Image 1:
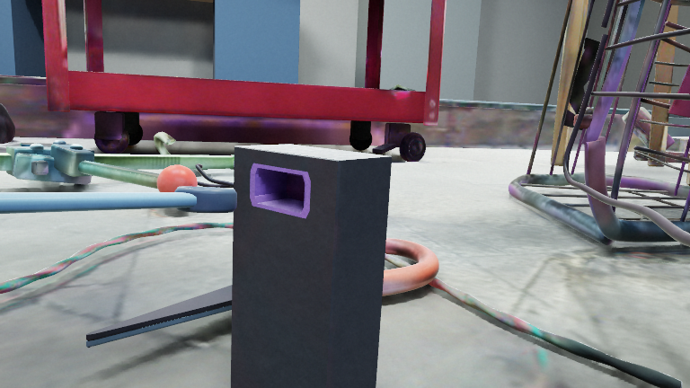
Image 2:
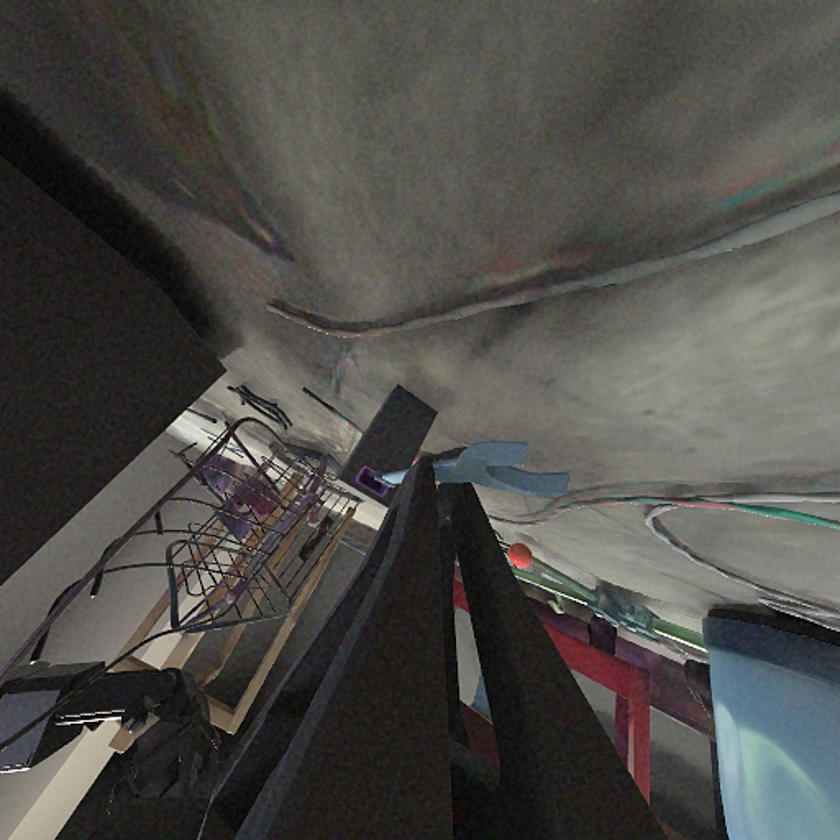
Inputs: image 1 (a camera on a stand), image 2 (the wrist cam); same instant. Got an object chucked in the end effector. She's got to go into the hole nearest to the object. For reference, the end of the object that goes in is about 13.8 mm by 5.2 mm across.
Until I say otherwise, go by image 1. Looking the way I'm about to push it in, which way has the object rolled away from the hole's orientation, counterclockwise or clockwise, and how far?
Counterclockwise, 4°.
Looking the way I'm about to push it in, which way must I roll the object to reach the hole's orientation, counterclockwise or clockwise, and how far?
Clockwise, 4°.
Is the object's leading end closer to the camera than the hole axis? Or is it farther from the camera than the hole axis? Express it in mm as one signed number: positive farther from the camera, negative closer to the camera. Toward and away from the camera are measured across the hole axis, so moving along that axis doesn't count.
2
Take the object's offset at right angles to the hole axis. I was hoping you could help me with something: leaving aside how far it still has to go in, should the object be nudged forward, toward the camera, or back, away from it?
forward
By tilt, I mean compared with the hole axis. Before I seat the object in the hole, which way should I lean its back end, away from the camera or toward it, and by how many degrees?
Away from the camera, by 4 degrees.
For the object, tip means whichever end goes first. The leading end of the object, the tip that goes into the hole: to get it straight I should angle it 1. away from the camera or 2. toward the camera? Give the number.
2
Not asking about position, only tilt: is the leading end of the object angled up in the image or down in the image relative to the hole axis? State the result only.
down
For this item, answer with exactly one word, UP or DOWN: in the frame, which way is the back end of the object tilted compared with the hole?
UP
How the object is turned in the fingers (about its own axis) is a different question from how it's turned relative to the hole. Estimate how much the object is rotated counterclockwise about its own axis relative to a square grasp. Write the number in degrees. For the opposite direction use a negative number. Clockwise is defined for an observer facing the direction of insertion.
-6
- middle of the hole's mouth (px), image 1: (278, 189)
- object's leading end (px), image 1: (229, 198)
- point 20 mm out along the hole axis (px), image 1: (215, 198)
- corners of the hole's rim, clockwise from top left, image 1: (255, 167), (305, 175), (303, 214), (254, 202)
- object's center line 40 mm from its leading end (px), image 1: (53, 202)
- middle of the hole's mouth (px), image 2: (373, 481)
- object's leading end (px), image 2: (383, 479)
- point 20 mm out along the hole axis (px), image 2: (383, 478)
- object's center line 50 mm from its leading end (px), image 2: (409, 476)
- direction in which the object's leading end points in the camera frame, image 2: [-0.34, 0.23, 0.91]
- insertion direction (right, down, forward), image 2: [-0.43, 0.28, 0.86]
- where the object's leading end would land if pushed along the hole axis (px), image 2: (376, 481)
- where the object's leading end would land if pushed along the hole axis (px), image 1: (274, 192)
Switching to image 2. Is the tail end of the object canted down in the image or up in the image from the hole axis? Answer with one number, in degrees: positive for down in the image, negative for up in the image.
2
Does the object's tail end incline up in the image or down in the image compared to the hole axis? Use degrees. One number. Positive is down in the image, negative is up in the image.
2
